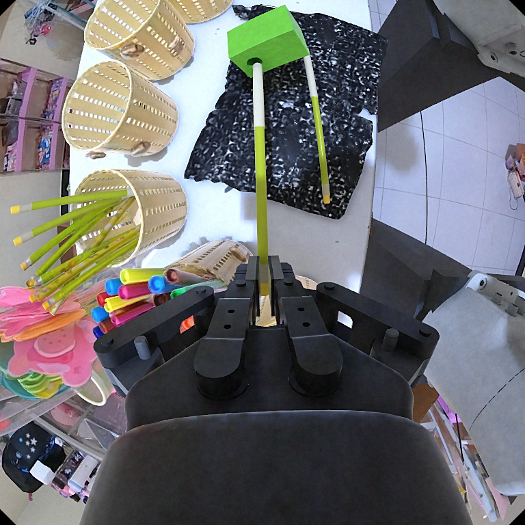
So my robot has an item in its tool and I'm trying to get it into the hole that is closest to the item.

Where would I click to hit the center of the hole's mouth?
[254, 62]
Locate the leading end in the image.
[257, 64]
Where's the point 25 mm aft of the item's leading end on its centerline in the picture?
[258, 87]
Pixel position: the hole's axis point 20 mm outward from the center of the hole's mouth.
[257, 79]
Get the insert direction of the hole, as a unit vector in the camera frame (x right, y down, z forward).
[-0.11, -0.99, 0.01]
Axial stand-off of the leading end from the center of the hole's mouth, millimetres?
2.6 mm
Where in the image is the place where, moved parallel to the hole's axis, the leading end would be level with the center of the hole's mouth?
[257, 62]
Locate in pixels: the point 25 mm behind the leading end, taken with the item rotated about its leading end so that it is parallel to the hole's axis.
[260, 86]
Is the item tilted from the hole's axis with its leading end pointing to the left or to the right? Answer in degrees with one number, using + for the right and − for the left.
5
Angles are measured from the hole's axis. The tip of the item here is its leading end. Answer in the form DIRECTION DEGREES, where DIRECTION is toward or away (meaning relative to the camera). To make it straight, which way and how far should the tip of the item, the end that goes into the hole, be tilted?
away 2
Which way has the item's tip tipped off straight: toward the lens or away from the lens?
Toward the lens, by 2°.
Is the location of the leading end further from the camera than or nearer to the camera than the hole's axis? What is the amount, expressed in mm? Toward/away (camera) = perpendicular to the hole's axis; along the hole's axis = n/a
further, 0.2 mm
